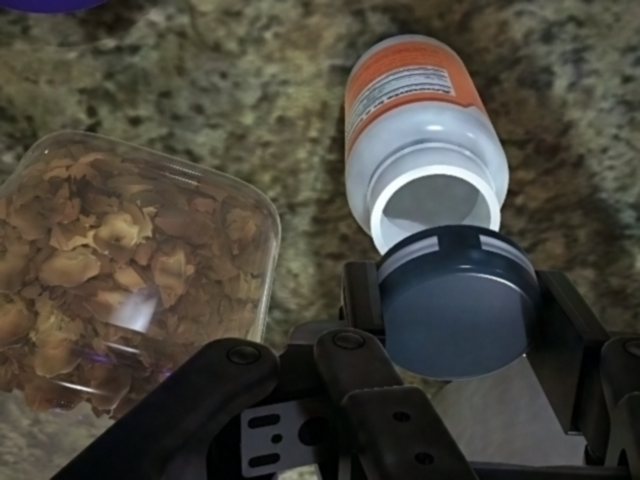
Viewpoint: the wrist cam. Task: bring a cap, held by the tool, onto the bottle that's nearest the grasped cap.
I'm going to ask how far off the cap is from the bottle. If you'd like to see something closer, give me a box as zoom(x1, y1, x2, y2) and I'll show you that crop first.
zoom(310, 80, 610, 380)
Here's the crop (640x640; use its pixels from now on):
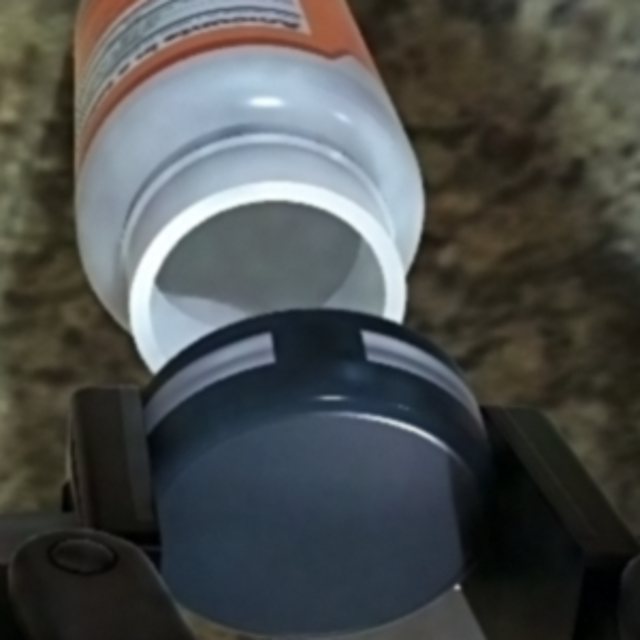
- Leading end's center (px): [300, 438]
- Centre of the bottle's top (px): [266, 305]
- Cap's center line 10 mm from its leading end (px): [310, 504]
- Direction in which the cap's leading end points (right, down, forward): [0.03, -0.66, 0.75]
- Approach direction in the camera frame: [0.03, -0.52, 0.85]

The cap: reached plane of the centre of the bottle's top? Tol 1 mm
No
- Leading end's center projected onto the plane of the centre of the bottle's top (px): [266, 289]

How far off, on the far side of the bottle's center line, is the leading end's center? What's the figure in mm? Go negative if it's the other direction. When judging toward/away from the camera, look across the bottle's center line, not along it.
-2.5

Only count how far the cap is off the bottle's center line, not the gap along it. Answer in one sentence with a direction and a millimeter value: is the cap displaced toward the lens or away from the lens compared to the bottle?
It is displaced 2.5 mm toward the lens.

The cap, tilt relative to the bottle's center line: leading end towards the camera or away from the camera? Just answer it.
Towards

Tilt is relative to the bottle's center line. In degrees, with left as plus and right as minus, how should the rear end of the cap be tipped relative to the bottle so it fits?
-2.6°

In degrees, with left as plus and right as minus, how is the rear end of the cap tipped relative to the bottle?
+2.6°
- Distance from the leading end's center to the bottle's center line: 2.6 mm
